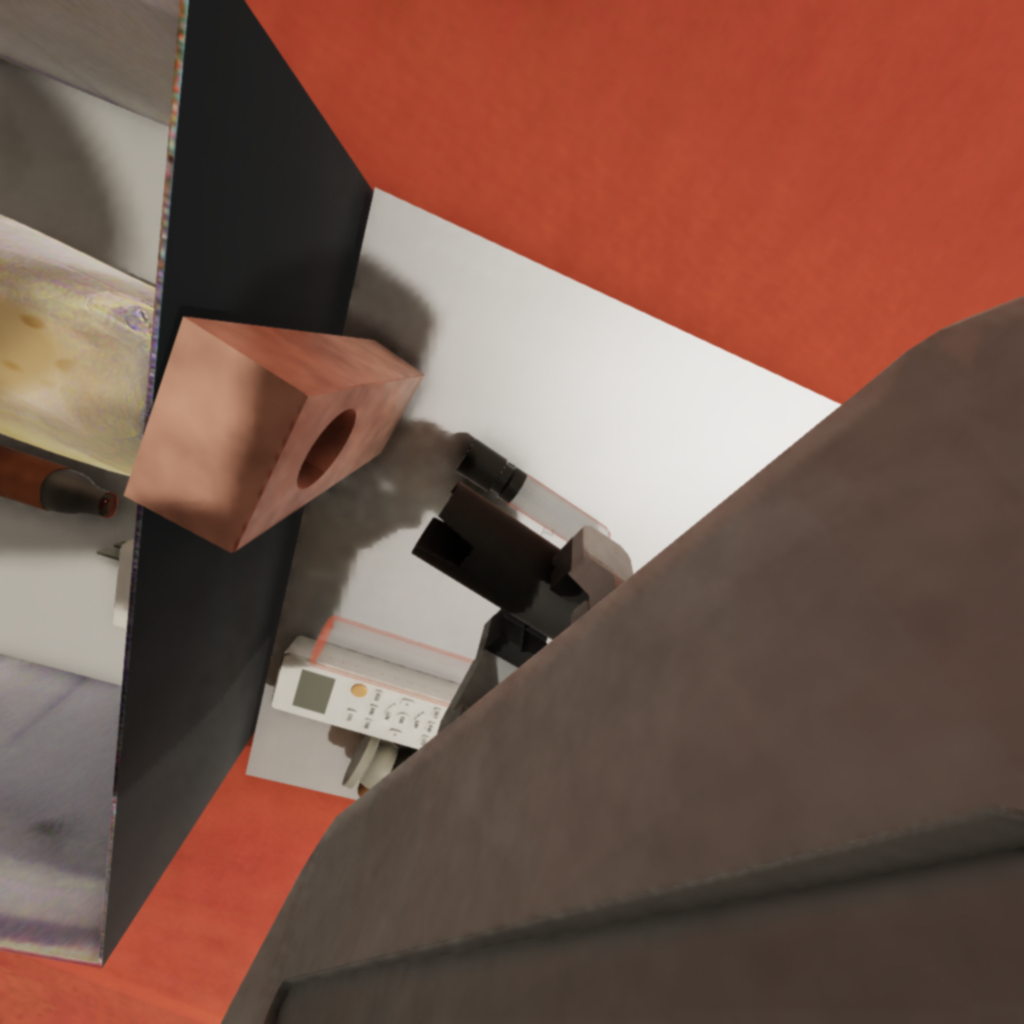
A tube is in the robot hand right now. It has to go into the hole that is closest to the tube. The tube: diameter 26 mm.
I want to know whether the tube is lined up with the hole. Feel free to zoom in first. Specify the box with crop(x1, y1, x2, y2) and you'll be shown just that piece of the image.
crop(170, 220, 700, 750)
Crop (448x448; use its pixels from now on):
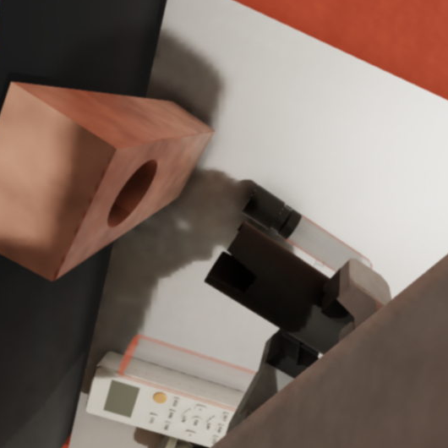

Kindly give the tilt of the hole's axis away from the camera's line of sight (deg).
75

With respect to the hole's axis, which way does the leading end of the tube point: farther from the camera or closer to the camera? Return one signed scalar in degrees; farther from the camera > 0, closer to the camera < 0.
-1

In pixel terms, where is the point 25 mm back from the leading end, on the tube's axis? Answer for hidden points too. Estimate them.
[281, 287]

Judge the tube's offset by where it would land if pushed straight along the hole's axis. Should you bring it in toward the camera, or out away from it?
Out away from it

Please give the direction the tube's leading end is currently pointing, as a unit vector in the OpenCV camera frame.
[-0.81, -0.55, -0.19]

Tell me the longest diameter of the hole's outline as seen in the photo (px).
81

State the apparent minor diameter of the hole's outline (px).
22

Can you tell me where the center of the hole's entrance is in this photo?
[133, 193]

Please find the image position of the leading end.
[224, 250]

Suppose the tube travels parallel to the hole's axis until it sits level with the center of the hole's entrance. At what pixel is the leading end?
[129, 193]

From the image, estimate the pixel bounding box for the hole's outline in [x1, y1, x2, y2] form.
[107, 159, 157, 227]

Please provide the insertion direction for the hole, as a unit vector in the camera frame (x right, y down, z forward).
[-0.83, -0.53, -0.19]

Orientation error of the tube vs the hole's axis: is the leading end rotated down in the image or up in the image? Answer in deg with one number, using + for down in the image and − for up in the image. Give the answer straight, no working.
-1

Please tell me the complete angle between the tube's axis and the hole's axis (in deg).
2
